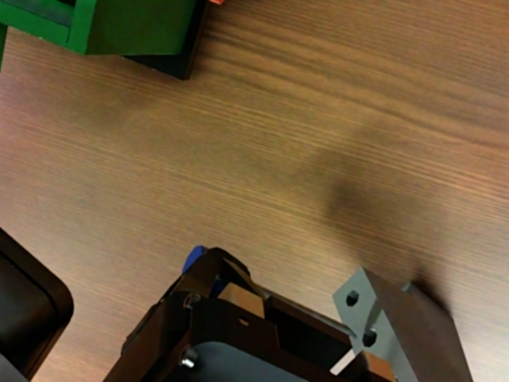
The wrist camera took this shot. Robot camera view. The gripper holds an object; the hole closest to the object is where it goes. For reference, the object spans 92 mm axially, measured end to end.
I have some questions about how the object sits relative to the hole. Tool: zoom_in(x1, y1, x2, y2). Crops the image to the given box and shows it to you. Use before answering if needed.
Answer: zoom_in(320, 282, 420, 382)
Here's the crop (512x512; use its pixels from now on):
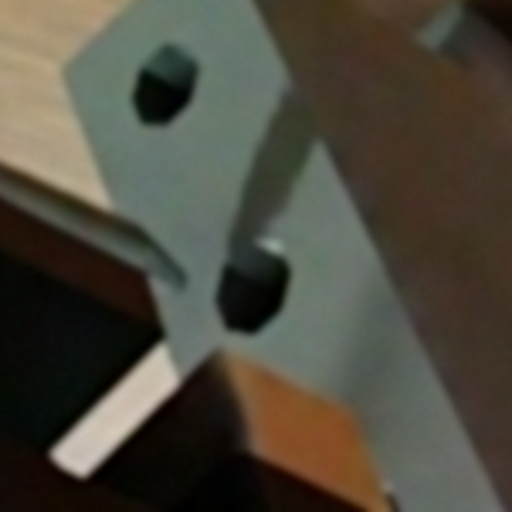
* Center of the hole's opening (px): x=252, y=286
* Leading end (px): x=180, y=283
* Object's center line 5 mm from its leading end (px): x=140, y=266
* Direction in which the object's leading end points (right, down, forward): [0.81, 0.44, 0.38]
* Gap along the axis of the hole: 4.4 mm
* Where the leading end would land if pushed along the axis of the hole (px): x=212, y=300
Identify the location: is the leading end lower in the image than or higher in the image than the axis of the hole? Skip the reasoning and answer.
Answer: Lower
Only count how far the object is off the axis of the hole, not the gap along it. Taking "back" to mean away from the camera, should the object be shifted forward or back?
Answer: forward
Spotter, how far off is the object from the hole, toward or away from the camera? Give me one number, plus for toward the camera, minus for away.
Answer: -4.1 mm
